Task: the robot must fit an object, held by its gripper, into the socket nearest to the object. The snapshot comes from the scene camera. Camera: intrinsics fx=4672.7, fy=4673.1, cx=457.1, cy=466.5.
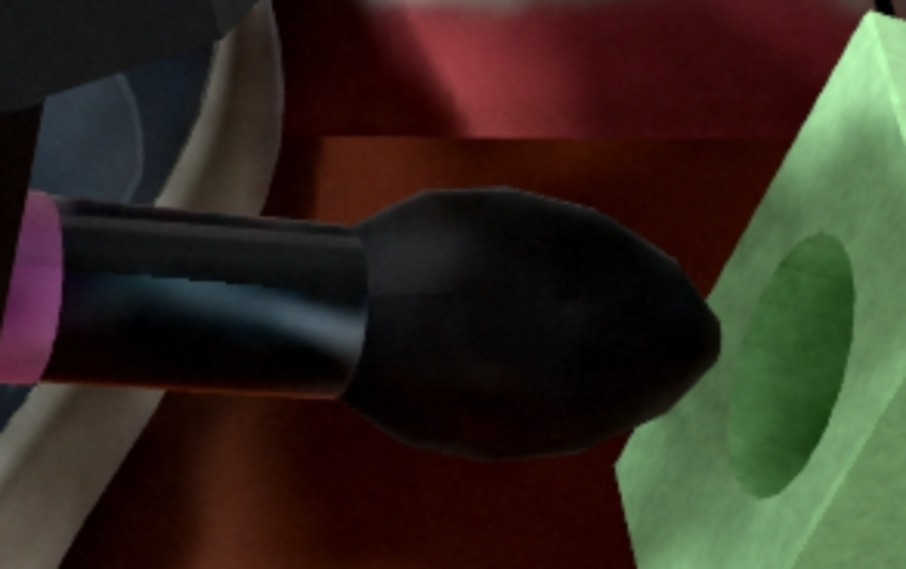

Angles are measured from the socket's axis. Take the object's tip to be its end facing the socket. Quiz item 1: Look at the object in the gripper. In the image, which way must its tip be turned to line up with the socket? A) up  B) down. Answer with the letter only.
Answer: B

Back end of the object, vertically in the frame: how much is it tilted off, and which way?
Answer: 10.0°, down

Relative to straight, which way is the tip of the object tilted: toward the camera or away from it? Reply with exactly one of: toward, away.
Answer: away

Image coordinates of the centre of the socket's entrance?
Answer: (789, 366)

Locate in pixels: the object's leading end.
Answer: (710, 341)

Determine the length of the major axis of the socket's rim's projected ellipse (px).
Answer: 274 px

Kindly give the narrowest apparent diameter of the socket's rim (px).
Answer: 108 px

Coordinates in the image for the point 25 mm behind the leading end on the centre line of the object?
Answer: (478, 323)

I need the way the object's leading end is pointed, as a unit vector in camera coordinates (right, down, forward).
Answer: [0.94, 0.06, 0.35]

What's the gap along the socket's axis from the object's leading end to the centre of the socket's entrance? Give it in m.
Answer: 0.009 m

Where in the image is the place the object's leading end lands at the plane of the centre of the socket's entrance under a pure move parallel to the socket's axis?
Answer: (789, 362)
